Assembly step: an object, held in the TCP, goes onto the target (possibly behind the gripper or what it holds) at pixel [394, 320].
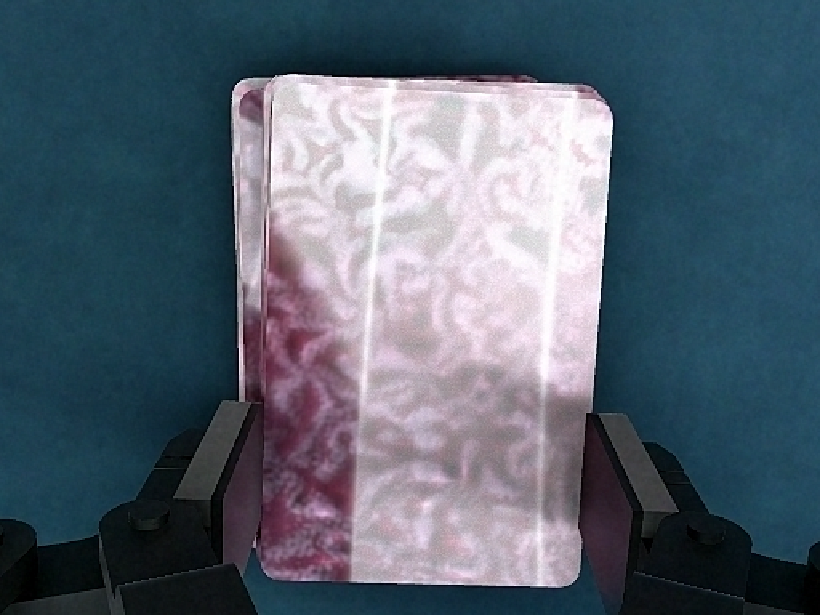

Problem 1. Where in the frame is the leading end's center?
x=426, y=331
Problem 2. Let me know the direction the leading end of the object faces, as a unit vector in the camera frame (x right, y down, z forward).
[-0.05, -0.14, 0.99]
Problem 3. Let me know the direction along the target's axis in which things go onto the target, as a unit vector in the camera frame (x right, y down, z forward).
[-0.17, -0.14, 0.97]
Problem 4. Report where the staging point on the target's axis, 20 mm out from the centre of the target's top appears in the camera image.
x=407, y=345
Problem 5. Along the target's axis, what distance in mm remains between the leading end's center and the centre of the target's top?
Hard to tell from nearly end-on: roughly 0 to 17 mm. A side view would help.
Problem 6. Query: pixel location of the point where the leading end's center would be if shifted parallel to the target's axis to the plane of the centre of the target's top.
x=417, y=316
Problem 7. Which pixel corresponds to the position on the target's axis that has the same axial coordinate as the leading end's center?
x=402, y=334
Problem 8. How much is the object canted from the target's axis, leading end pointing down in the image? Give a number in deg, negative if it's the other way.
0
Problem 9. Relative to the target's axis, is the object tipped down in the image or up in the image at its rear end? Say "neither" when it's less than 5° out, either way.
neither
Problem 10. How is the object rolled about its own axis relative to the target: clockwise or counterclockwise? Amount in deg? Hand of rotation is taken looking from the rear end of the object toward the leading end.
clockwise, 1°
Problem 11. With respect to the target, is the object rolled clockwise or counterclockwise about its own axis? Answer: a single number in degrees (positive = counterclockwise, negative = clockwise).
-1
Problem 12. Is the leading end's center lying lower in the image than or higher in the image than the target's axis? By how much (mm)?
higher, 1 mm
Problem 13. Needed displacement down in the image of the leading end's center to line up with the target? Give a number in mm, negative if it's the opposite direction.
1
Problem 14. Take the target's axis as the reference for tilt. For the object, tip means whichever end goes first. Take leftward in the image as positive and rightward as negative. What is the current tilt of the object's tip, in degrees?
-7°
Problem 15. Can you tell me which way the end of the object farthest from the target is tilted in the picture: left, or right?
Left
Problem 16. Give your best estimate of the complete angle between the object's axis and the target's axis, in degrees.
7°
